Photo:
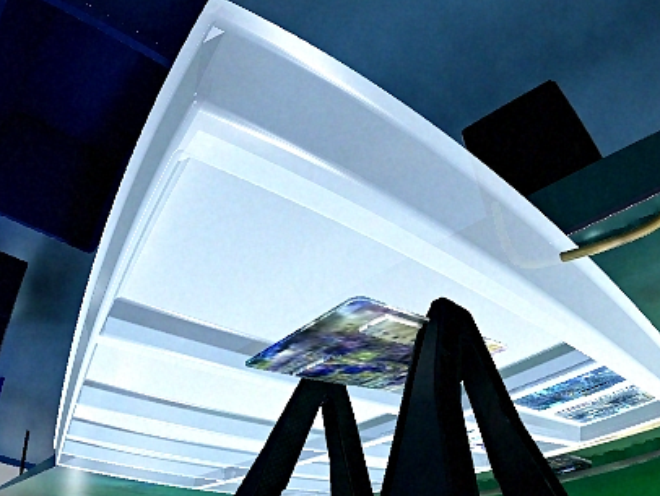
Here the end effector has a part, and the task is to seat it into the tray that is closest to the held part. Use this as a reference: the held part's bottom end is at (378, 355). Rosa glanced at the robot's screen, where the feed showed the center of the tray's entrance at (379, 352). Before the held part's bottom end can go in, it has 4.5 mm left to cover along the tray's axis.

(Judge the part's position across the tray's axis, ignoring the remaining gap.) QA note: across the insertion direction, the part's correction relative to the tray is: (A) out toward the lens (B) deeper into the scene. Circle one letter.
B

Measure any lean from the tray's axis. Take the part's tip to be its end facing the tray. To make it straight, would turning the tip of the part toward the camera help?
No

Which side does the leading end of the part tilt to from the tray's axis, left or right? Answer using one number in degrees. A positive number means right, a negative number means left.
-1

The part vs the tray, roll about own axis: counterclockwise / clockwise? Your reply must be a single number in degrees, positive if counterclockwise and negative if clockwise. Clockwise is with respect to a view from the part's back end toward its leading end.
-1
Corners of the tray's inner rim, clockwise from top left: (179, 153), (598, 362), (444, 418), (97, 335)
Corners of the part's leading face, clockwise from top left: (241, 363), (357, 293), (511, 345), (389, 389)
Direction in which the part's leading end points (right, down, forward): [-0.04, -0.92, 0.38]
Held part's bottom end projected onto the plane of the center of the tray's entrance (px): (377, 342)
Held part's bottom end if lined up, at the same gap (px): (380, 364)
